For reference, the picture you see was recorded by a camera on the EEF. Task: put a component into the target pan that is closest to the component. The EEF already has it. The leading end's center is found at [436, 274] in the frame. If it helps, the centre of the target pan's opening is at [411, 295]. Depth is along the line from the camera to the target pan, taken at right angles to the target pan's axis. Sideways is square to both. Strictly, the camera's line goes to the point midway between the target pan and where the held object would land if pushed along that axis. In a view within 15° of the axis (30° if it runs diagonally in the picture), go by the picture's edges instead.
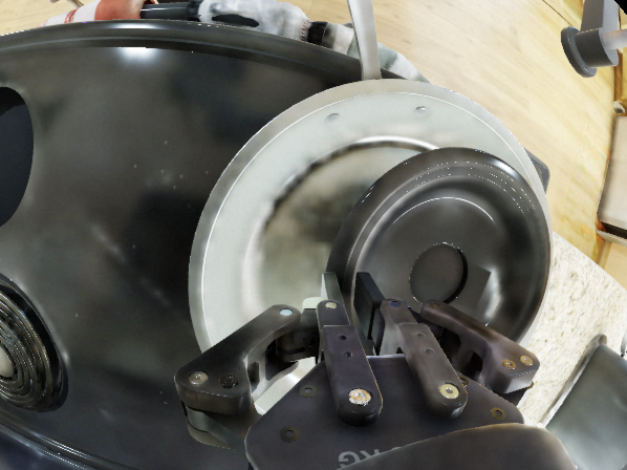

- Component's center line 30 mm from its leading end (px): [458, 290]
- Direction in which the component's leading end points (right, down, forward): [-0.02, -0.37, 0.93]
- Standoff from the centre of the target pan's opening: 2 mm
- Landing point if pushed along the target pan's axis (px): [435, 274]

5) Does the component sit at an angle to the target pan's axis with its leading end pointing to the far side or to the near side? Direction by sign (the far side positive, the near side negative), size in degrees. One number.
-1.0

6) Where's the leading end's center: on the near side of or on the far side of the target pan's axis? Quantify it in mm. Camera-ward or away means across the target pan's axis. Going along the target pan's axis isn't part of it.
Far side, 6 mm

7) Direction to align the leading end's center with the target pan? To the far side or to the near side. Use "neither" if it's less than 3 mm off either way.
Near side
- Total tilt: 1.2 deg
